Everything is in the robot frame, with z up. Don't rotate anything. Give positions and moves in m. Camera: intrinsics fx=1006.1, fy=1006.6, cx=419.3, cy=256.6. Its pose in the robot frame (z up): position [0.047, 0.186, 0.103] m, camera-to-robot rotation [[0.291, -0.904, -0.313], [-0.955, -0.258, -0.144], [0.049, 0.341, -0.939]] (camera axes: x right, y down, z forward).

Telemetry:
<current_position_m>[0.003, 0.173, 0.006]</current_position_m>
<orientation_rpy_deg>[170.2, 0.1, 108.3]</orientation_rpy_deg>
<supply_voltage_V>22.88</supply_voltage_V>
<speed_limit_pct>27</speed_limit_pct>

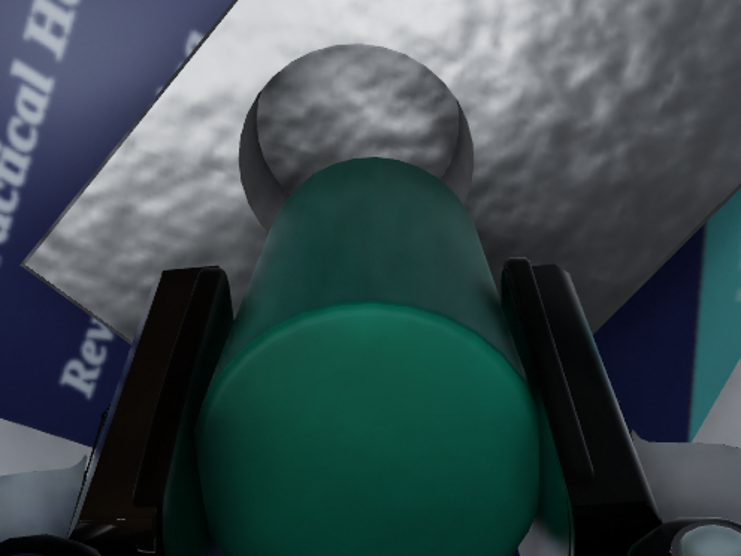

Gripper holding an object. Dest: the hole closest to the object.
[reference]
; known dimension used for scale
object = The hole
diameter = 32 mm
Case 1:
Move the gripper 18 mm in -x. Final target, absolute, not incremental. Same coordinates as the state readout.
[-0.015, 0.173, 0.006]
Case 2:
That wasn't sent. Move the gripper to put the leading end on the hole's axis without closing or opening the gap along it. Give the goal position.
[0.016, 0.179, 0.006]
